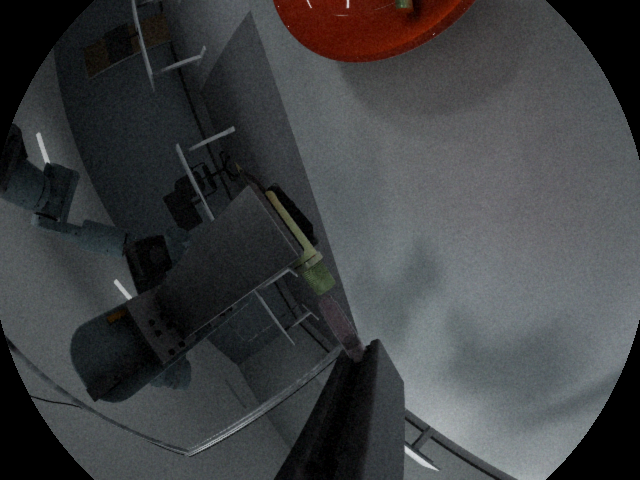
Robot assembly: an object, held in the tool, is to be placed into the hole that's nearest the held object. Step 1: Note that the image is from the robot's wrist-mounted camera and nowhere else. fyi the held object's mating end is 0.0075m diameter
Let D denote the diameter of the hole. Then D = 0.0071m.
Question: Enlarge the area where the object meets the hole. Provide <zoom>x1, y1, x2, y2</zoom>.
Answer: <zoom>290, 250, 400, 360</zoom>
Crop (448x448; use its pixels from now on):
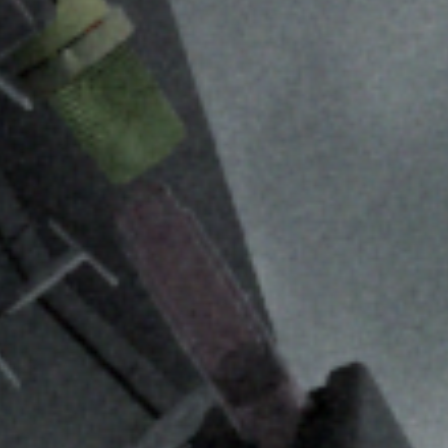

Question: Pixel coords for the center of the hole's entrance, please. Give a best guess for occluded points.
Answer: (149, 156)

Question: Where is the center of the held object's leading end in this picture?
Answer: (138, 199)

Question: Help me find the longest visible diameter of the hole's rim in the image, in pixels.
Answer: 80

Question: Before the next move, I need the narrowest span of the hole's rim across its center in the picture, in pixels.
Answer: 16

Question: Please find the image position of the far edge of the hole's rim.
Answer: (144, 151)

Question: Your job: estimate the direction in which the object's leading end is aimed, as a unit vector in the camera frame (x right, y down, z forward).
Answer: [-0.50, -0.86, -0.05]

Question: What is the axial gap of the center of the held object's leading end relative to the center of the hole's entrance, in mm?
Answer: 2.6

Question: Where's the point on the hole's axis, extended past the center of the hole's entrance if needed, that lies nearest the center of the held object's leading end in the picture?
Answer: (166, 179)

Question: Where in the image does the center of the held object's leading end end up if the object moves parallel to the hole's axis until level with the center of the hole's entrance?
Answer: (121, 176)

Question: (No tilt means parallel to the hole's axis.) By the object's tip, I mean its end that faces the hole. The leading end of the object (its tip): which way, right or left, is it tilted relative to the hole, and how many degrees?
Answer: Right, 5°

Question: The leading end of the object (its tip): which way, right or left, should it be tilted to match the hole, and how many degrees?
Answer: Left, 5°
